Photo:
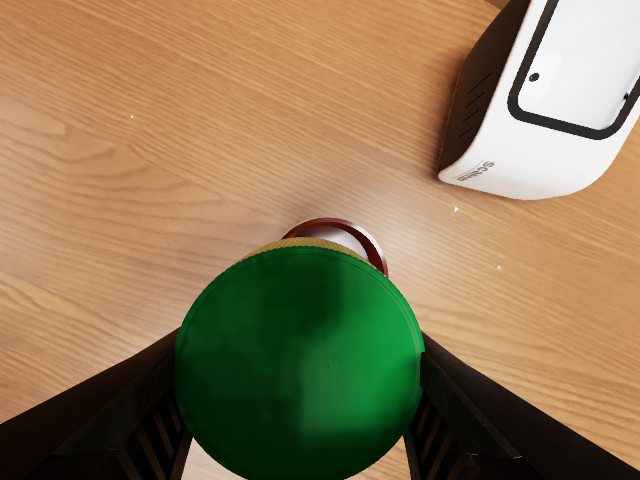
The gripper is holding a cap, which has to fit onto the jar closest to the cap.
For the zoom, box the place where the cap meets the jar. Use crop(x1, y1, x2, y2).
crop(100, 120, 410, 430)
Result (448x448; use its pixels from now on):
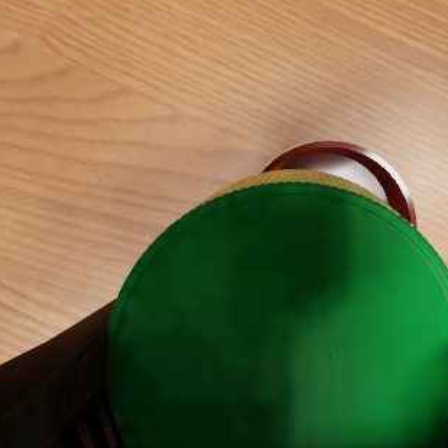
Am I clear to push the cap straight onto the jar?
Not yet. Tilt the cap's tail end 5° up in the image, pivoting on its leading end. Move the cap 11.3 mm right and 14.4 mm up in the image. Then slide it straight on.
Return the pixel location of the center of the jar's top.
(329, 229)
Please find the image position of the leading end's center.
(294, 305)
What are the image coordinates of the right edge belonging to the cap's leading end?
(428, 302)
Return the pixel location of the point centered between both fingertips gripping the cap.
(295, 293)
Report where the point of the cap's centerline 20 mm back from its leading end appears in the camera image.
(292, 351)
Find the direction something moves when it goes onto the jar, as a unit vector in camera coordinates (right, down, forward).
[-0.06, 0.01, 1.00]
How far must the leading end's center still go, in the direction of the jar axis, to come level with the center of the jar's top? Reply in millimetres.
Hard to tell from nearly end-on: probably 19 to 32 mm. A side view would help.
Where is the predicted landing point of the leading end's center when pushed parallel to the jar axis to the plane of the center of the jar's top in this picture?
(295, 274)
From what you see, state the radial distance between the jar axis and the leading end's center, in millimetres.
18.3 mm
